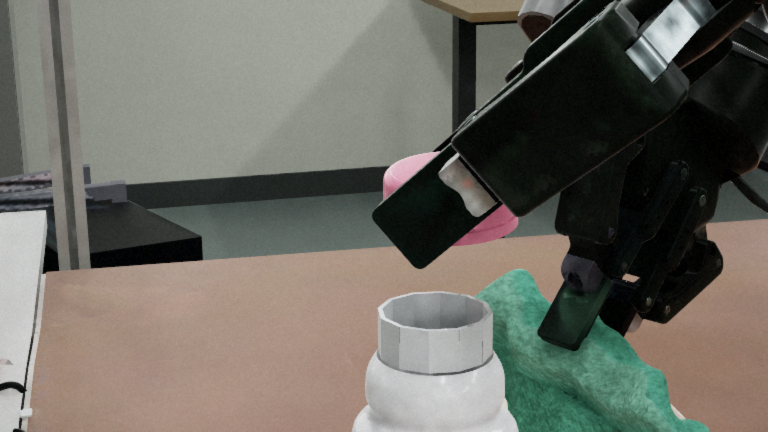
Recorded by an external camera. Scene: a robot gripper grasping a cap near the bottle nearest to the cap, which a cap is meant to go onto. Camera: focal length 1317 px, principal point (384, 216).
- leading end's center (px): (450, 221)
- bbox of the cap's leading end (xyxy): [384, 198, 518, 246]
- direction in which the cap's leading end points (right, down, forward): [0.03, 0.94, 0.35]
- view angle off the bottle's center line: 70°
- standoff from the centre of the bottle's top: 25.4 mm
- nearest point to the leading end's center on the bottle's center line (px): (434, 229)
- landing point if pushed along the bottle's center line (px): (450, 300)

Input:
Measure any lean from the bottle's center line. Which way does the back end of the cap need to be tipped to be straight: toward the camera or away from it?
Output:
The back end needs to be tipped away from the camera.

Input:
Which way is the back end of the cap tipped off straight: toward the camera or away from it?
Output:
The back end is tipped toward the camera.

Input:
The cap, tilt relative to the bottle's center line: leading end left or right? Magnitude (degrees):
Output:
right, 1°

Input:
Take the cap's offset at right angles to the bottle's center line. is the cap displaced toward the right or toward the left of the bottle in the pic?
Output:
toward the right

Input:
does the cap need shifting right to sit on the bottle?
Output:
no

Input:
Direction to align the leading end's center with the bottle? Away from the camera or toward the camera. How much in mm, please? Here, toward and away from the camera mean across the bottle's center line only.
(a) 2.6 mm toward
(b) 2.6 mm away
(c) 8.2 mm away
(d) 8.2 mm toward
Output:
d

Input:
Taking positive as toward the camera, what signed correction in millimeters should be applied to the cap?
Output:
+8.2 mm
